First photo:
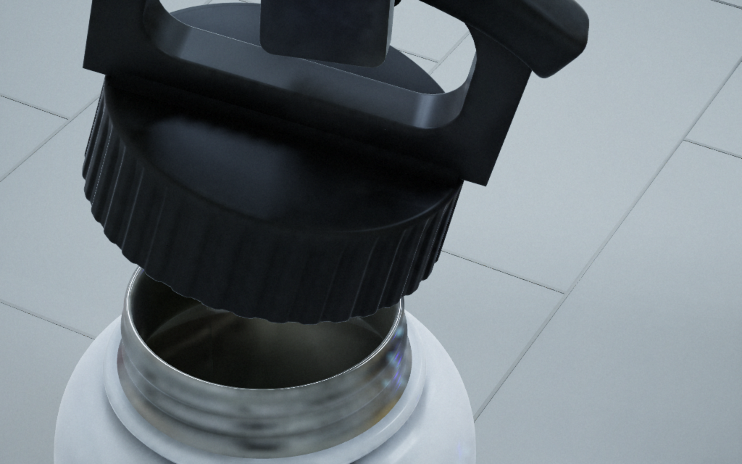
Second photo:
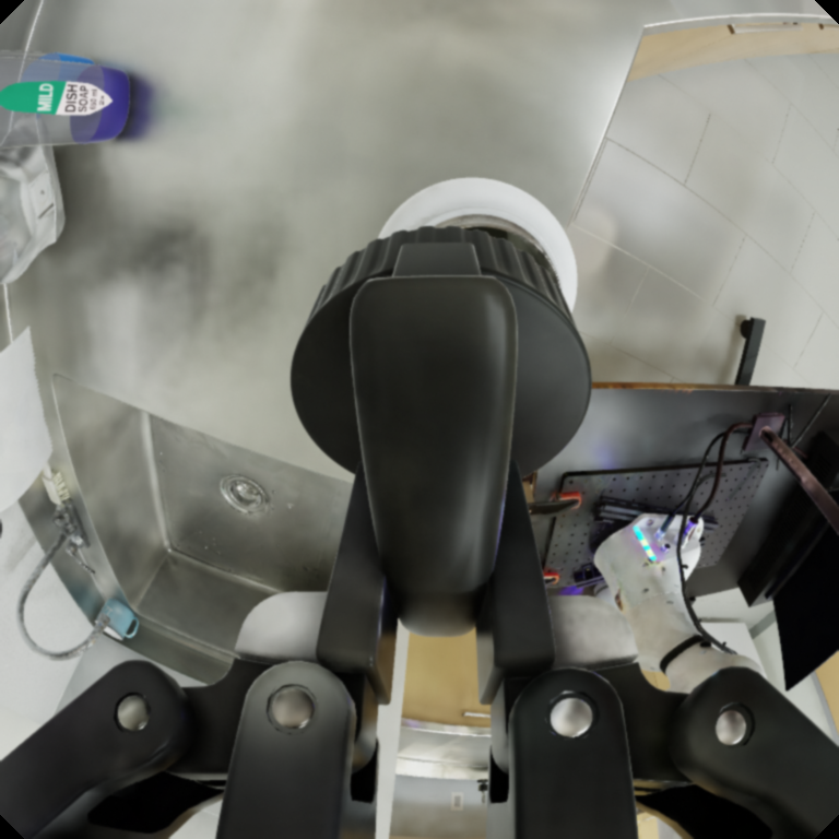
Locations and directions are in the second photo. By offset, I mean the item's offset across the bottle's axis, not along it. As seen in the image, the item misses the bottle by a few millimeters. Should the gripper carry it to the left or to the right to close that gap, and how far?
To the right, 13.3 mm
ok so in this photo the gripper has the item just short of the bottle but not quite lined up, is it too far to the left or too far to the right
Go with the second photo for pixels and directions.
too far to the left
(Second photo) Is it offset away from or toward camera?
Away
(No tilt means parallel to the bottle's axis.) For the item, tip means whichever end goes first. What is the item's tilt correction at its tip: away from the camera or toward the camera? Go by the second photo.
The tip needs 13° away from the camera.
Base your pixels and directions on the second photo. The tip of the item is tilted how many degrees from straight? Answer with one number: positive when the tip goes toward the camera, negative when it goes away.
+13°
